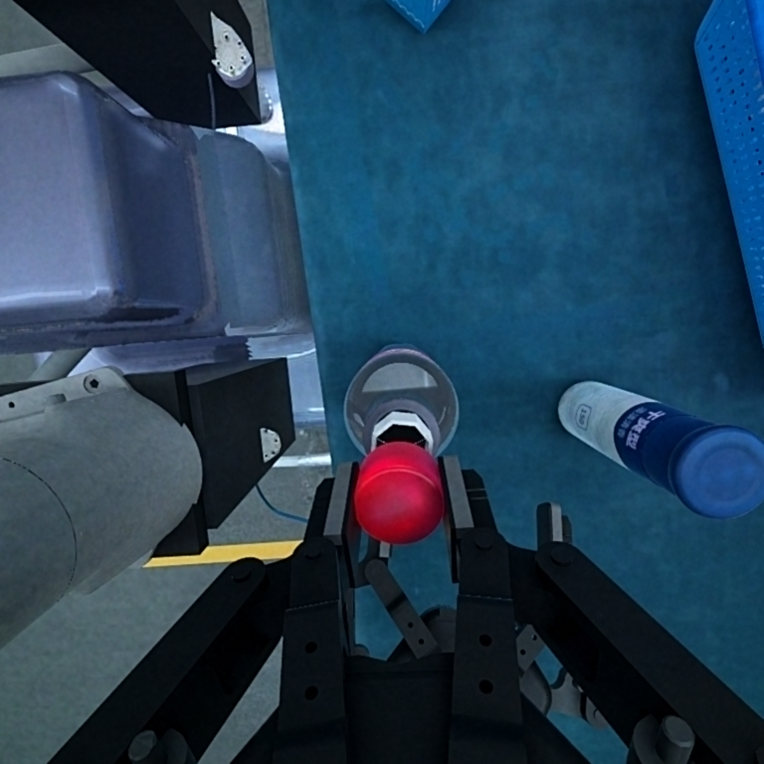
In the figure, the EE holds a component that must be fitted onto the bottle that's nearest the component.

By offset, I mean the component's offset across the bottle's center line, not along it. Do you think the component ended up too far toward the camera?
No

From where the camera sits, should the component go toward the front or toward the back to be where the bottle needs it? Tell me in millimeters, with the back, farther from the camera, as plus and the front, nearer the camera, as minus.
-9 mm

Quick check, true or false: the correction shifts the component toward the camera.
True

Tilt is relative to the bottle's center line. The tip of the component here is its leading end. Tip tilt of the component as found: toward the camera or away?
As found, the tip is tilted 8° toward the camera.

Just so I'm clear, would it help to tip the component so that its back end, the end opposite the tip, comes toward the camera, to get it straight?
Yes

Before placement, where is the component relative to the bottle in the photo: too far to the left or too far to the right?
It's too far to the left.
